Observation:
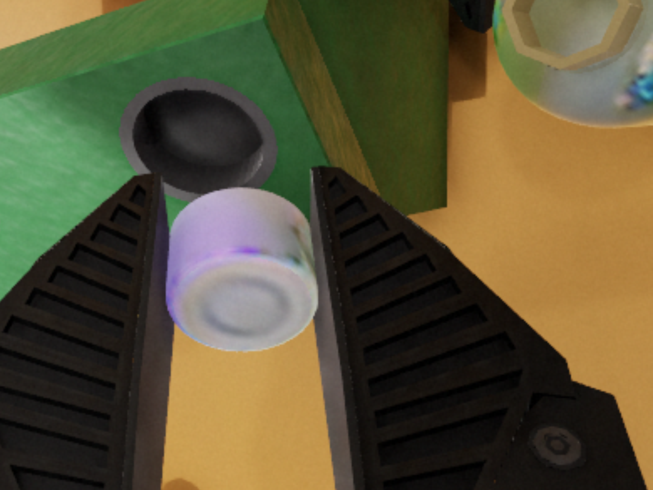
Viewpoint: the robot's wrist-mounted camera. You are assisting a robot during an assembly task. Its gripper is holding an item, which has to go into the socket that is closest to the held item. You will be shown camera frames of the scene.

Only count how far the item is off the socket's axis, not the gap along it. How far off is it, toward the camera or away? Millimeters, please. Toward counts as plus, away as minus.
+6 mm

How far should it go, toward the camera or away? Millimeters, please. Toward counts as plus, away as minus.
-6 mm

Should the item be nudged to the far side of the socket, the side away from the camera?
Yes

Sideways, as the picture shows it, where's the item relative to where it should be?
Too far right

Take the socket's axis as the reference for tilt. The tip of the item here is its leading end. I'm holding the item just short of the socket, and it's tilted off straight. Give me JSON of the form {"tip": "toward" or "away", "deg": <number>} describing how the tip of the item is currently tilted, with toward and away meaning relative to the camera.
{"tip": "away", "deg": 2.9}

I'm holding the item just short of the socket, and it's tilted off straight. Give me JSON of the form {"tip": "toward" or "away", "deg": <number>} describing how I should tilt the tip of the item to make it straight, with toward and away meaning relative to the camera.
{"tip": "toward", "deg": 2.9}

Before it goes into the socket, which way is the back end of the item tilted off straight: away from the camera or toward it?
The back end is tilted 2.9° toward the camera.

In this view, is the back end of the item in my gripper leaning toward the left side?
No

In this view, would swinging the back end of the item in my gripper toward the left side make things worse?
No
